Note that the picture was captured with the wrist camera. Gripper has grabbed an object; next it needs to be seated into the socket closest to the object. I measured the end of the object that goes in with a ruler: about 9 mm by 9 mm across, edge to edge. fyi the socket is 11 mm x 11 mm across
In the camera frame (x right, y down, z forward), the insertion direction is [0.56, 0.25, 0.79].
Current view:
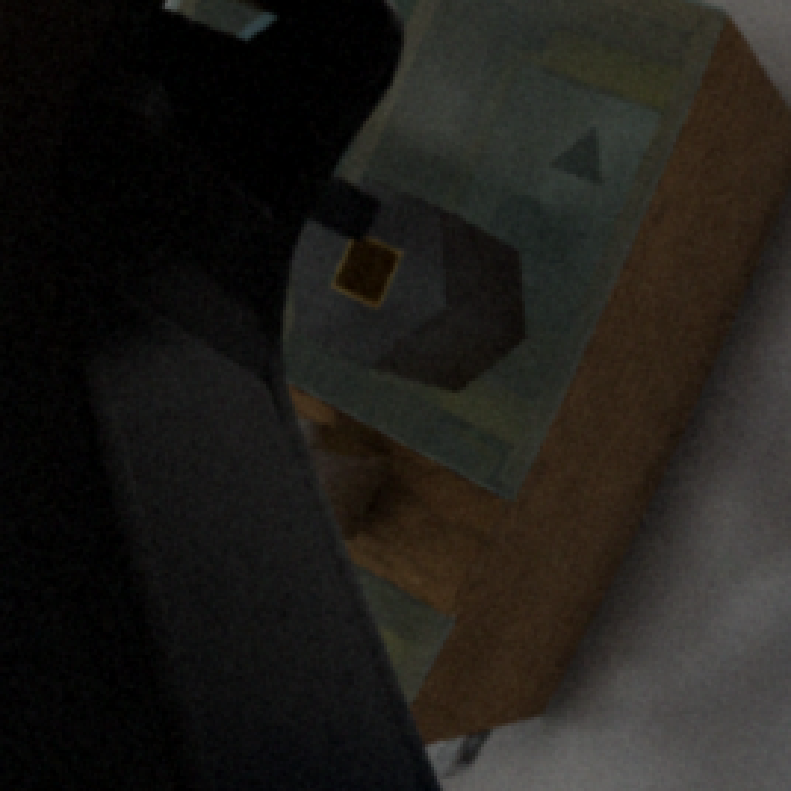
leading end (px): (360, 215)
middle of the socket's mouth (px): (366, 269)
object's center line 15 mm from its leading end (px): (321, 196)
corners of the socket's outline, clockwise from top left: (356, 234), (400, 253), (377, 305), (333, 285)
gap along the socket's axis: 8.6 mm
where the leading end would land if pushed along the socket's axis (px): (380, 225)

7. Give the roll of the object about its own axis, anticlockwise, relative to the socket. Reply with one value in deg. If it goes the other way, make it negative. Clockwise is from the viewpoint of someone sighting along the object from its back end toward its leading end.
-6

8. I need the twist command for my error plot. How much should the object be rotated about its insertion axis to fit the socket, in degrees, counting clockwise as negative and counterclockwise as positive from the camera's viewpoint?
6°
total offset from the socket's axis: 9.1 mm
